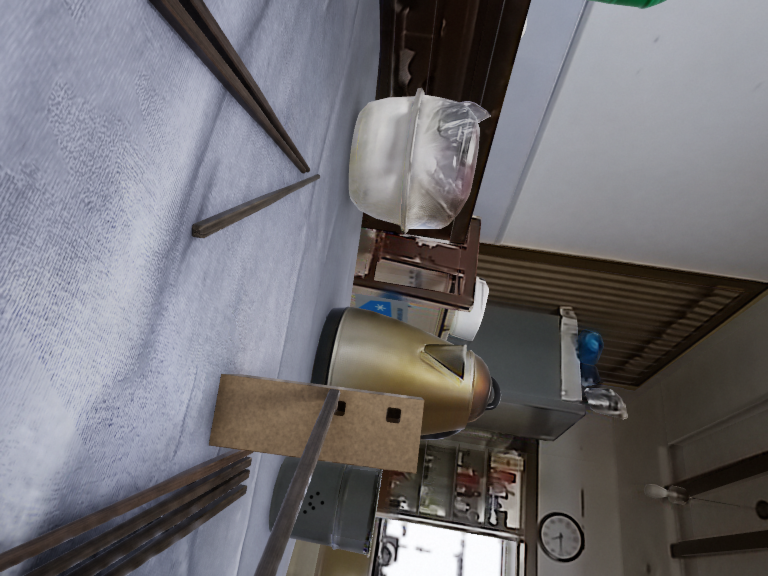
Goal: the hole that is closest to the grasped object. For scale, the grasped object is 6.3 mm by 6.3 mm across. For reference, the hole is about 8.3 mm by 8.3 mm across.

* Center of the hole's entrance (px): (338, 408)
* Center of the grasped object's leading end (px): (334, 393)
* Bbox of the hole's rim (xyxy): [329, 399, 346, 416]
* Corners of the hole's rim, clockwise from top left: (331, 399), (346, 401), (344, 416), (329, 414)
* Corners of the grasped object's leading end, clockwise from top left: (330, 387), (340, 389), (338, 399), (328, 397)
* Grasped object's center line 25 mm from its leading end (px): (328, 408)
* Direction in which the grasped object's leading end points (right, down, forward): [0.02, -0.10, 0.99]
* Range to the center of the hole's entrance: 30.3 cm
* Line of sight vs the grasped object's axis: 18.7°
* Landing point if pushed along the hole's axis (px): (335, 393)

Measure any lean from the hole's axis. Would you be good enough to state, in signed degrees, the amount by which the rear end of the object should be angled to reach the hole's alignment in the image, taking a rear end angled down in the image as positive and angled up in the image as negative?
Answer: -15.8°

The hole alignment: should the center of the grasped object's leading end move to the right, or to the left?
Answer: Right

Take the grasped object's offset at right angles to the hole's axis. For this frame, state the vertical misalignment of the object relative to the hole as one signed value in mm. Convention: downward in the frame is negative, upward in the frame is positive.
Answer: +8.3 mm

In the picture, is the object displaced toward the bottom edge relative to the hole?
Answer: No

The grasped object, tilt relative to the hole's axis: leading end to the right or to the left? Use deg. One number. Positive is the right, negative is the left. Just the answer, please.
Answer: -0.4

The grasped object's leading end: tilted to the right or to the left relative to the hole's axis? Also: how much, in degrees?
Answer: 0.4° left
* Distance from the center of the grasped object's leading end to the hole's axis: 8.4 mm
